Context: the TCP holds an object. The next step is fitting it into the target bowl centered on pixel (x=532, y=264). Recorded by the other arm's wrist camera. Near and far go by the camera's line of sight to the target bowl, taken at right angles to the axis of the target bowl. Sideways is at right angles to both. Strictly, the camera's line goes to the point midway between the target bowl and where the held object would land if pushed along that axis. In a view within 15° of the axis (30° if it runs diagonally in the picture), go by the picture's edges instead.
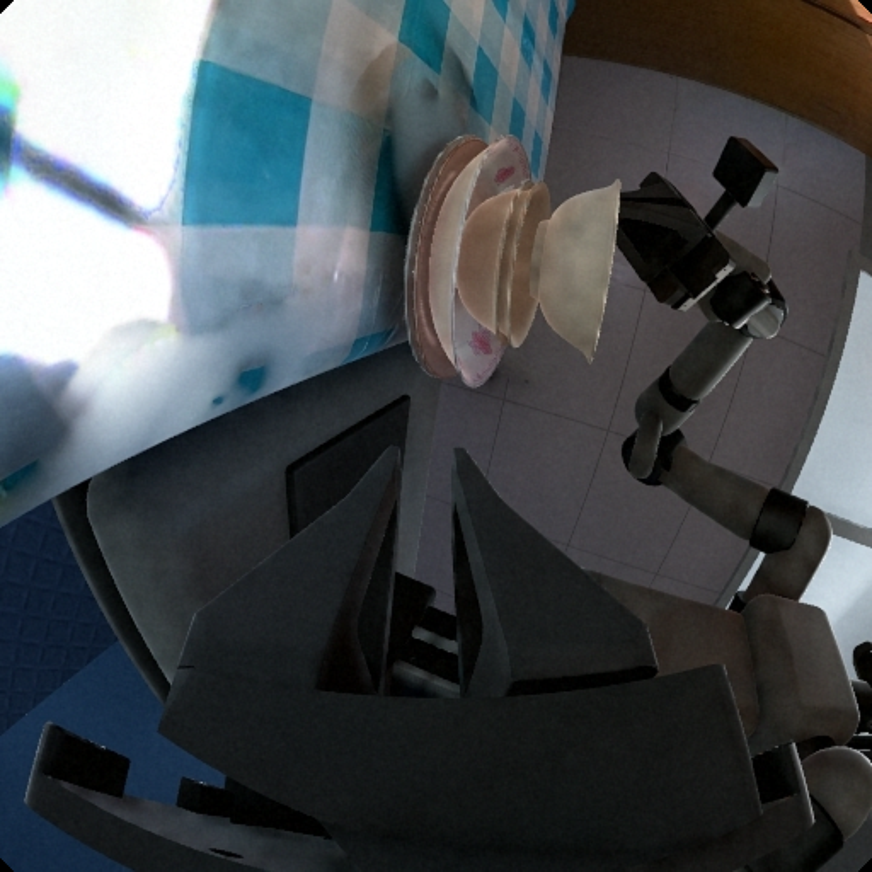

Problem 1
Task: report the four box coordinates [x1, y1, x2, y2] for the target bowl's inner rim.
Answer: [509, 186, 549, 340]
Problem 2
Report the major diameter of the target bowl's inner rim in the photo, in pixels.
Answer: 156
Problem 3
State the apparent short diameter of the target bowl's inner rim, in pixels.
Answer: 30
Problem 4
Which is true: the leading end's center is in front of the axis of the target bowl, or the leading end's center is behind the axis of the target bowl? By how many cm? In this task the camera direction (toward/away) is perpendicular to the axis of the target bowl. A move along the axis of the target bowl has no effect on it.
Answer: Can't tell exactly from this view: probably between 3.9 cm in front and 1.4 cm in front. I'd look again from closer, or from another side.
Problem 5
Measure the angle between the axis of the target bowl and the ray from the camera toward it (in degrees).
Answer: 79
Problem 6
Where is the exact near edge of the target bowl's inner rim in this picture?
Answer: (514, 261)
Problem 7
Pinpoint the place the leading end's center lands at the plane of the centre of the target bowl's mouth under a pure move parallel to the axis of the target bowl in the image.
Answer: (527, 257)
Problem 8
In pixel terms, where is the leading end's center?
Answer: (537, 259)
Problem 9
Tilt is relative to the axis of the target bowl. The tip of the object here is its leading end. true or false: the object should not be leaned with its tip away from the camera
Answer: false
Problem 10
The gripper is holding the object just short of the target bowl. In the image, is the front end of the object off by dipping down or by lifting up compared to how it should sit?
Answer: down
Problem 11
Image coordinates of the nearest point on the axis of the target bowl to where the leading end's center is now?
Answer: (541, 266)
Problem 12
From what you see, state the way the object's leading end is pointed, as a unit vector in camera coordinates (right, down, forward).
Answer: [-0.93, -0.23, 0.29]
